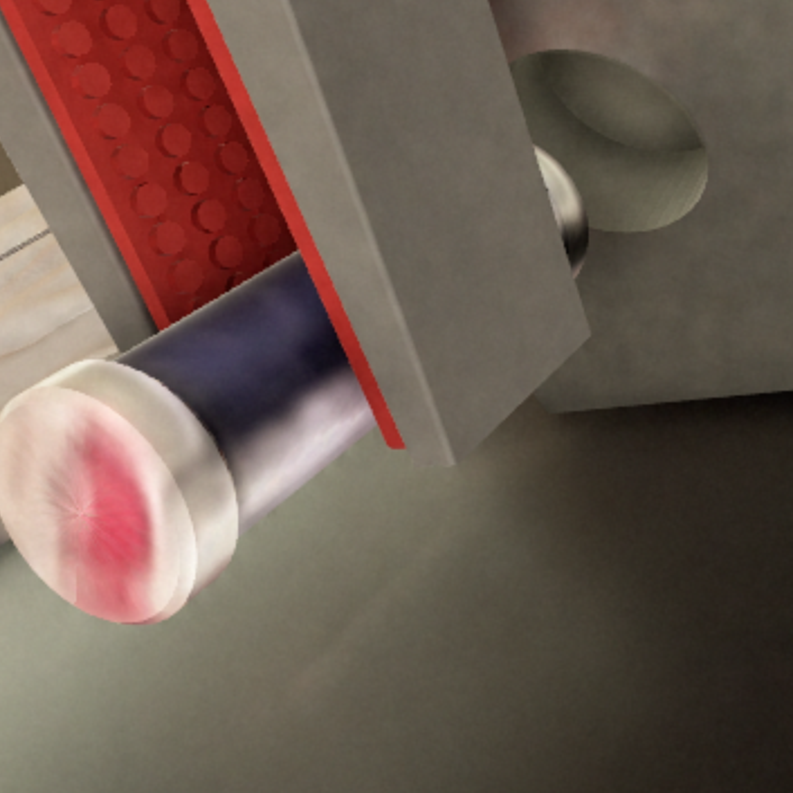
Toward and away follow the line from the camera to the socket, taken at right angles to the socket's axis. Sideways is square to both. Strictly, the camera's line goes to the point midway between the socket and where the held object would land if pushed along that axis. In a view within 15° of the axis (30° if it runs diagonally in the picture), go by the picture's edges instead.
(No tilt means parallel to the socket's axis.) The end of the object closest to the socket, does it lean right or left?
It leans right.
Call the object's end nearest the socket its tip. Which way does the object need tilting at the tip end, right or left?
Left
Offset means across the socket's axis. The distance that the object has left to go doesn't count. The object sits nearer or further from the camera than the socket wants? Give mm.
Further, 13 mm.
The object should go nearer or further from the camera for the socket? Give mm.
Nearer, 13 mm.
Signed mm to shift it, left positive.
-3 mm
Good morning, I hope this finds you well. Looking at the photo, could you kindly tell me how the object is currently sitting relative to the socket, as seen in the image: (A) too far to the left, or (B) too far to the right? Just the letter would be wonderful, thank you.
A
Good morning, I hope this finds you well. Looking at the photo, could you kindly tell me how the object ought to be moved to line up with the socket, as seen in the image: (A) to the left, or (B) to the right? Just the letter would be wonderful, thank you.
B
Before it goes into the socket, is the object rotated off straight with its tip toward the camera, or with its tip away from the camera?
It's rotated with its tip away from the camera.
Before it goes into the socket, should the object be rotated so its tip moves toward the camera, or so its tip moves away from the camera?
It should be rotated so its tip moves toward the camera.
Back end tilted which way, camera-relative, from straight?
Toward the camera.
